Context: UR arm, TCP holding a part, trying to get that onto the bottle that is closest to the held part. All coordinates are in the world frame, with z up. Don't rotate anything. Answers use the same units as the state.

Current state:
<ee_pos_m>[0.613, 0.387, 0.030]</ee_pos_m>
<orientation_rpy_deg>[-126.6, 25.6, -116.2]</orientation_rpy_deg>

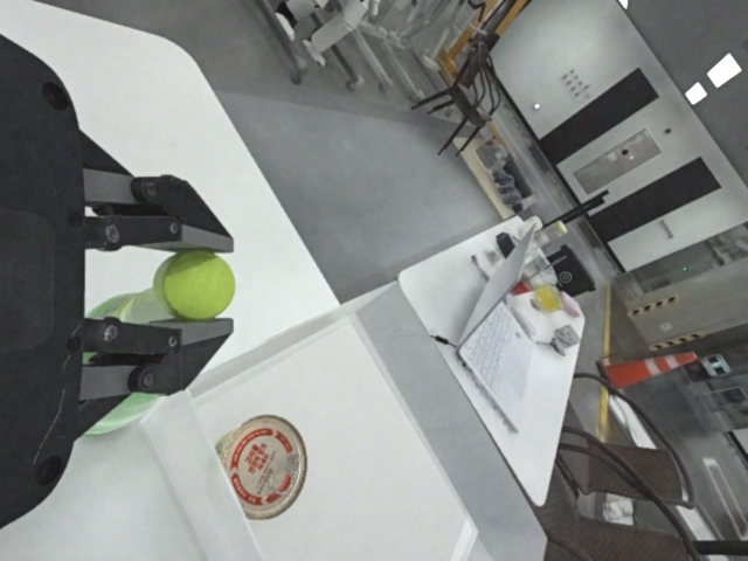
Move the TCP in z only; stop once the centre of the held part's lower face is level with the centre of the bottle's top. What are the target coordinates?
[0.613, 0.387, 0.003]
